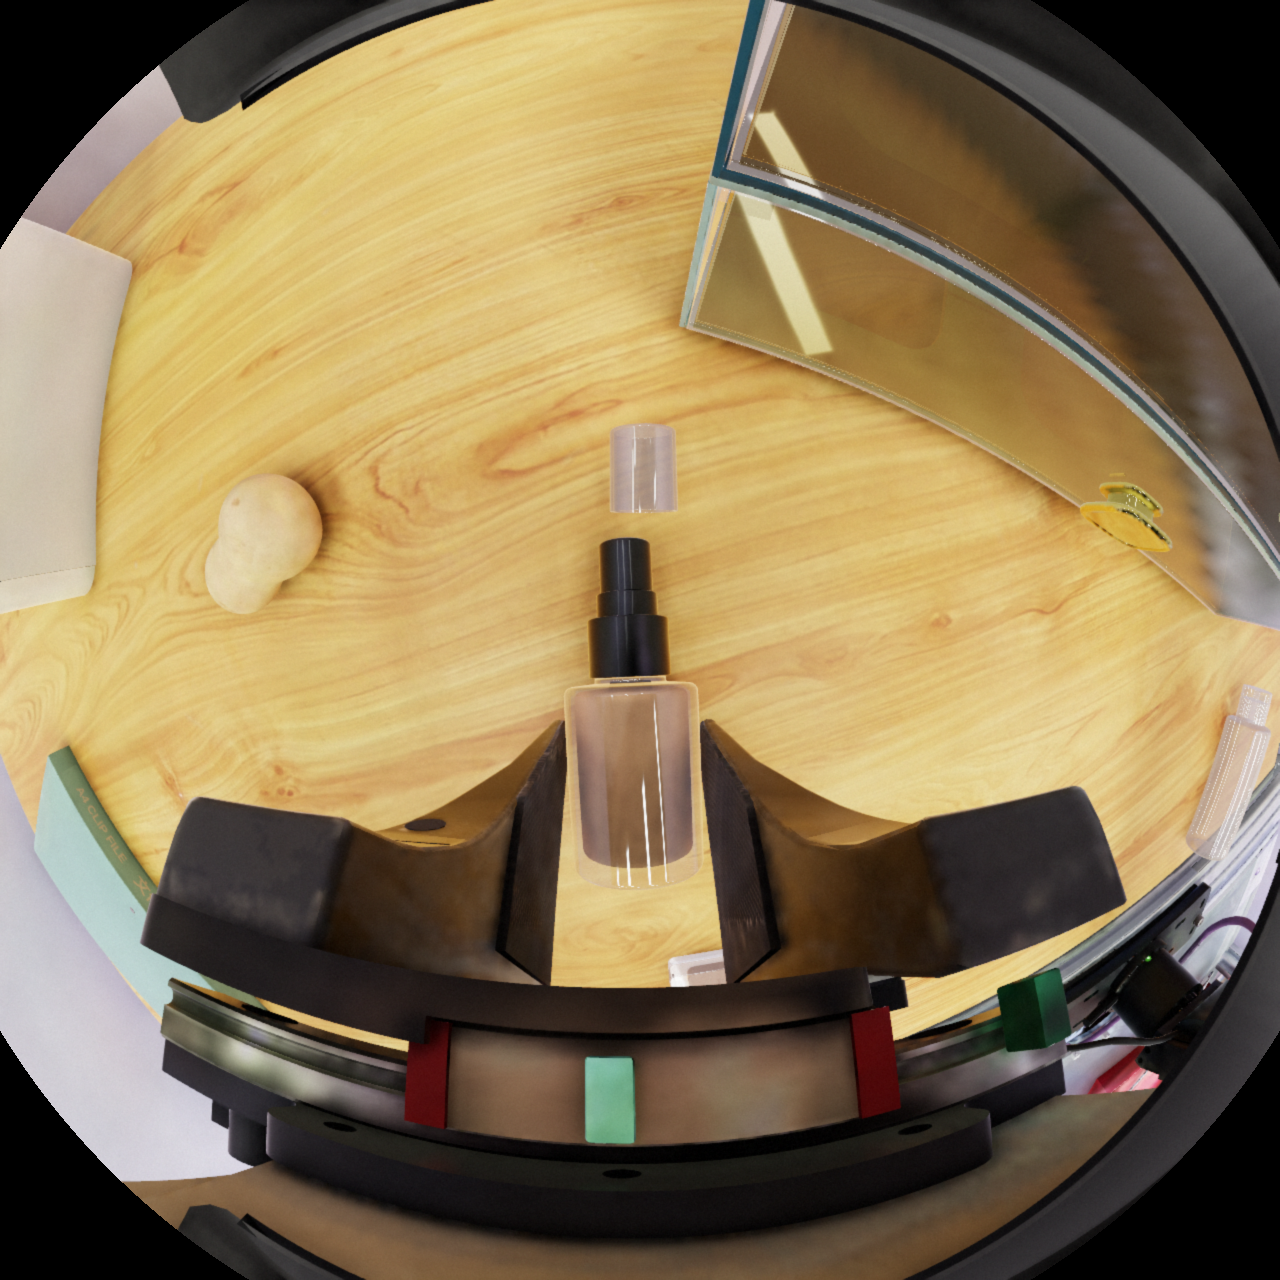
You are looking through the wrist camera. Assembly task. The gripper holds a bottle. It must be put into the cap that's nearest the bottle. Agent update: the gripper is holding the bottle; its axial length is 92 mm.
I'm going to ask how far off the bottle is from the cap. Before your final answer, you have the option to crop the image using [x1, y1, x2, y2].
[500, 400, 830, 730]
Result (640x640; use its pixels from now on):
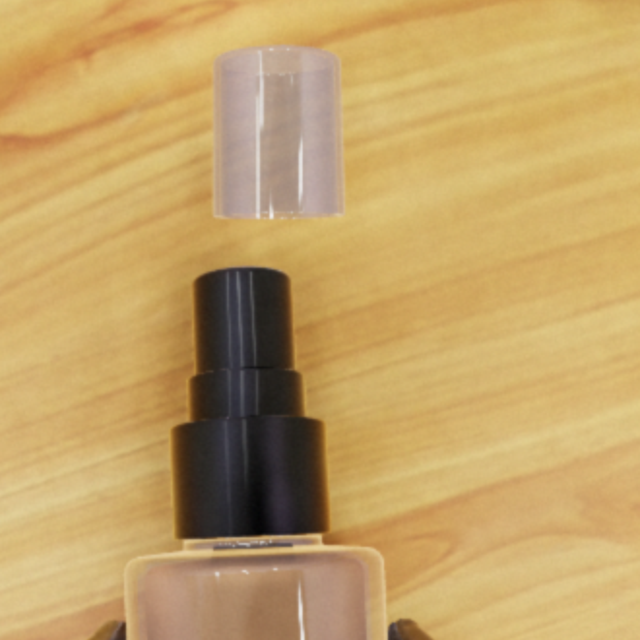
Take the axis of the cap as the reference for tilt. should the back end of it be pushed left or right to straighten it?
left
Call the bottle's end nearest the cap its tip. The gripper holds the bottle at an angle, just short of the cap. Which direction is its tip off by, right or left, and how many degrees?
Left, 1.6 degrees
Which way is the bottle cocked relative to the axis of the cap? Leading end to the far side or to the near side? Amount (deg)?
15.8° to the far side
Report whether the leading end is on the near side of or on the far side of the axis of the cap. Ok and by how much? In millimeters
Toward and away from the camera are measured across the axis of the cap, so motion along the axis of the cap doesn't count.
Unclear from this view: somewhere between 12 mm to the near side and 12 mm to the far side. I'd look again from closer, or from another side.
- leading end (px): (241,278)
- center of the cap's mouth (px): (278,216)
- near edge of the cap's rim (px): (279,213)
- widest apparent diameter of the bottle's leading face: 101 px
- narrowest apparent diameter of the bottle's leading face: 26 px
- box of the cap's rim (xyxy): [219, 213, 339, 218]
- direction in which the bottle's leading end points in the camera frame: [-0.04, -1.00, 0.07]
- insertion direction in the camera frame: [-0.01, -0.98, -0.20]
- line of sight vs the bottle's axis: 75.1°
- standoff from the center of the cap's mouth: 9 mm
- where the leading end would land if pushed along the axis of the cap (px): (240,216)
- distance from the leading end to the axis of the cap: 6 mm
